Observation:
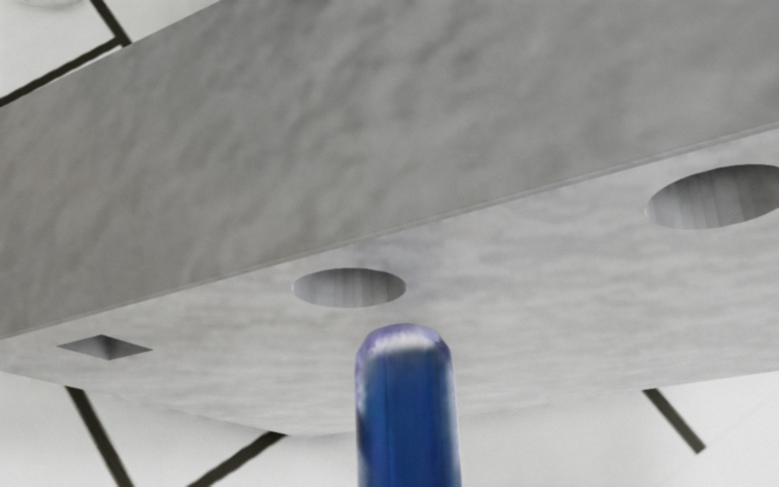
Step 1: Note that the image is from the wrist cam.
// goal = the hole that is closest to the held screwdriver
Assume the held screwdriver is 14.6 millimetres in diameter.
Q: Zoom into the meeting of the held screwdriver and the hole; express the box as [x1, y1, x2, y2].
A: [230, 137, 580, 487]
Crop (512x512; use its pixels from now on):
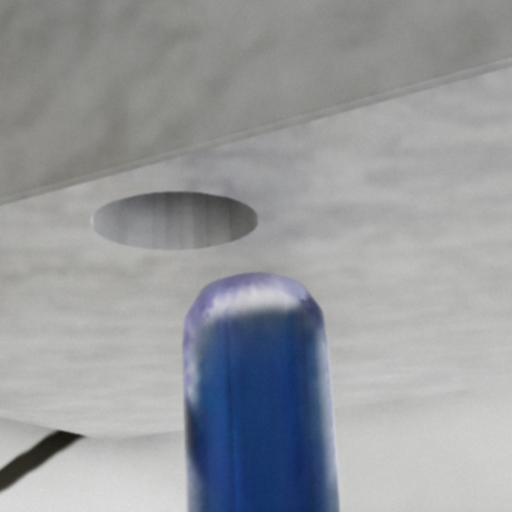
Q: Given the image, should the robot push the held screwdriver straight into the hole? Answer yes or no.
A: No. Tilt the held screwdriver's rear end 4° further from the camera, pivoting on its leading end. Shift the held screwdriver 8 mm to the left and 9 mm nearer to the camera. Then guide it straight in.
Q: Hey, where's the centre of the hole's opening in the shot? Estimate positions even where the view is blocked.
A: (174, 222)
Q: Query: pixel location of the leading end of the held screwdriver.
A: (252, 282)
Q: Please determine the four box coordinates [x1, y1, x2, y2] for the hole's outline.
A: [90, 191, 257, 250]
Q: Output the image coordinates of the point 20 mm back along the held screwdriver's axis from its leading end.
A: (262, 481)
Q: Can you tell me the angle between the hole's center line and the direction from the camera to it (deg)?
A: 70°
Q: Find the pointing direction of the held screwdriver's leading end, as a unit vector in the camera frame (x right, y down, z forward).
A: [-0.04, -0.89, 0.46]
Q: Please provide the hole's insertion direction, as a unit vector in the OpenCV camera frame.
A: [-0.03, -0.92, 0.40]
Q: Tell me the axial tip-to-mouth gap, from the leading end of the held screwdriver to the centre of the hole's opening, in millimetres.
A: 4 mm
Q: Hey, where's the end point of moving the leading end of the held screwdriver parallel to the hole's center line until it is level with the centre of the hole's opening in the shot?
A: (250, 249)
